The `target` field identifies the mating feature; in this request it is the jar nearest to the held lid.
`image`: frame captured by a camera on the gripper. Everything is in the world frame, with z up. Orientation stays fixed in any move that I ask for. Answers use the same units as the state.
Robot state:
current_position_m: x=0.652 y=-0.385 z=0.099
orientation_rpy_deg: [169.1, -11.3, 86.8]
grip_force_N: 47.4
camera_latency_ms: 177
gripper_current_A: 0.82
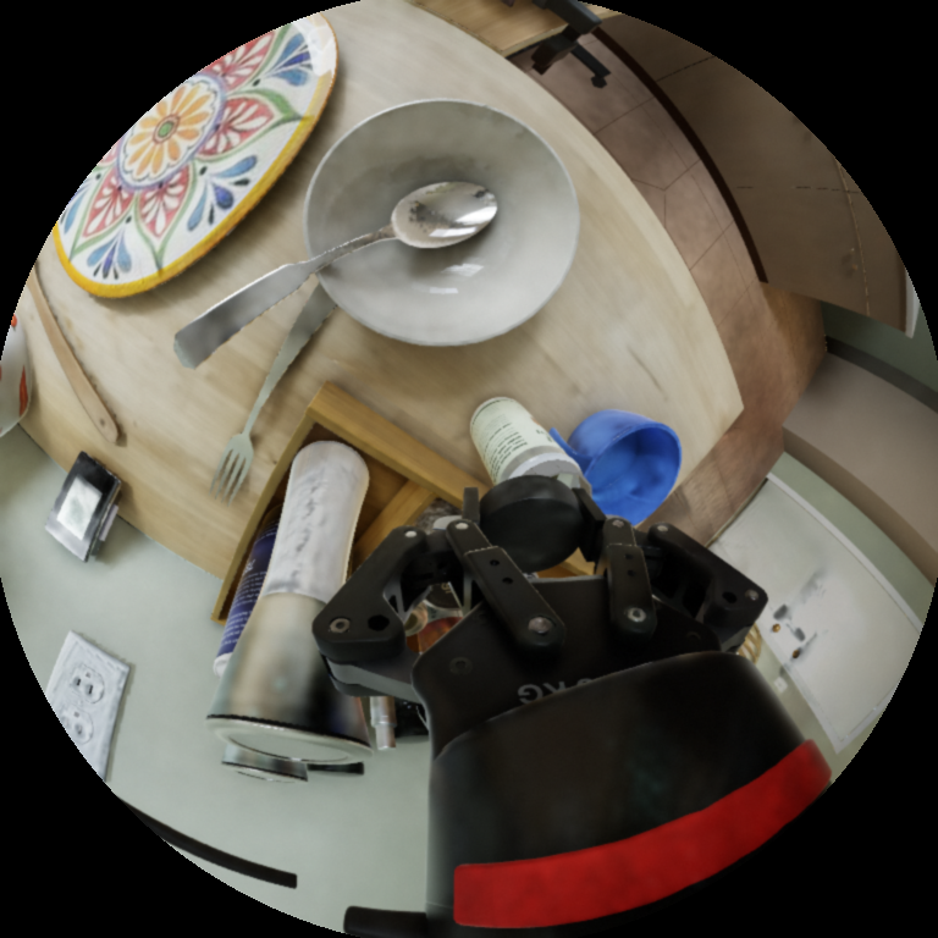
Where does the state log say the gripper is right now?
x=0.652 y=-0.385 z=0.099
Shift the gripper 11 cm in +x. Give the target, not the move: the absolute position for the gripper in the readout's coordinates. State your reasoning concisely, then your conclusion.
Now at x=0.652 y=-0.385 z=0.099
Move by x=0.110 y=0.000 z=0.000
x: 0.652 + 0.110 = 0.762
y: -0.385 + 0.000 = -0.385
z: 0.099 + 0.000 = 0.099
=> x=0.762 y=-0.385 z=0.099
